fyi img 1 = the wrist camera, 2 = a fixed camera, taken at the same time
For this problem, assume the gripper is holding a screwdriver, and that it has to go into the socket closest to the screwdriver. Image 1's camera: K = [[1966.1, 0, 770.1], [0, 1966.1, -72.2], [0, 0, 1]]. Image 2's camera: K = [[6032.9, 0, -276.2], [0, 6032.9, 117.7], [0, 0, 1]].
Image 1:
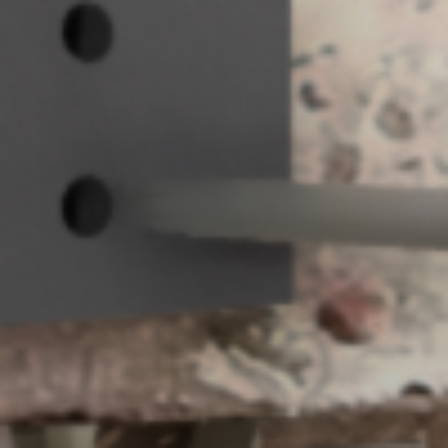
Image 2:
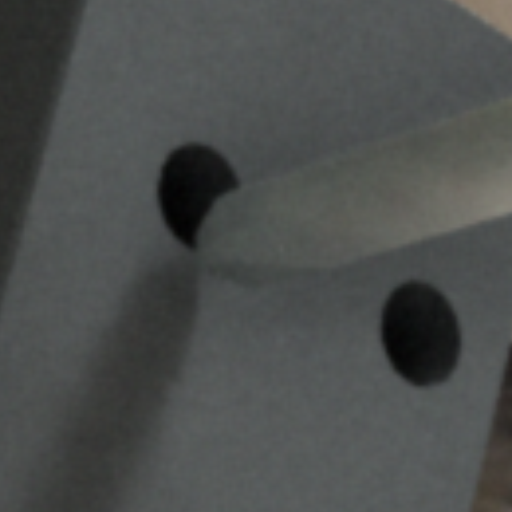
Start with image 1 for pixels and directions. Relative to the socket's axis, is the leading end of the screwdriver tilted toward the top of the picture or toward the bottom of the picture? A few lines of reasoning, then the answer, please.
Leading end at (126, 203)
30 mm back along its center line: (325, 213)
If it were straight, that would be at (324, 189)
The difference has a component of 23.8 px toward the bottom of the picture
At about 10.14 px/mm, that's 23.8 / 10.14 = 2.3 mm
Its back end leans asin(2.3 / 30) = 4° that way, so its leading end points toward the top of the picture
Answer: up
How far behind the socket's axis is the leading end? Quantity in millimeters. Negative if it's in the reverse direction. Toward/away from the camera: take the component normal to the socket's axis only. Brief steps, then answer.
Image 1: leading end at (126, 203), socket at (87, 206)
Image 2: leading end at (204, 252), socket at (200, 197)
Let g be the gap along the axis, d the offset away from image 1's camera, and s the offset downward in image 1
s ≈ -0.1 mm
In image 1 it looks 4.0 mm out along the axis: 0.61 g + 0.79 d = 4.0
In image 2 it looks -0.6 mm out along the axis: 0.68 g - 0.42 d - 0.6 s = -0.6
Solving: g = 1.5 mm, d = 3.9 mm
Answer: 3.9
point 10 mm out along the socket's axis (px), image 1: (149, 202)
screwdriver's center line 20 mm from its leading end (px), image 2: (419, 184)
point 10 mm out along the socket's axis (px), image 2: (314, 168)
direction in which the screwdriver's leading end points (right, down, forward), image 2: [-0.54, 0.21, 0.82]
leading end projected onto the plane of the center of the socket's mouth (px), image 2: (187, 256)
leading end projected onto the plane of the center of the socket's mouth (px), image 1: (117, 203)
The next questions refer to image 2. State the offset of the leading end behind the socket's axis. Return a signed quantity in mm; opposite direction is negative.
-2.2
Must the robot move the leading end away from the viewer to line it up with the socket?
yes
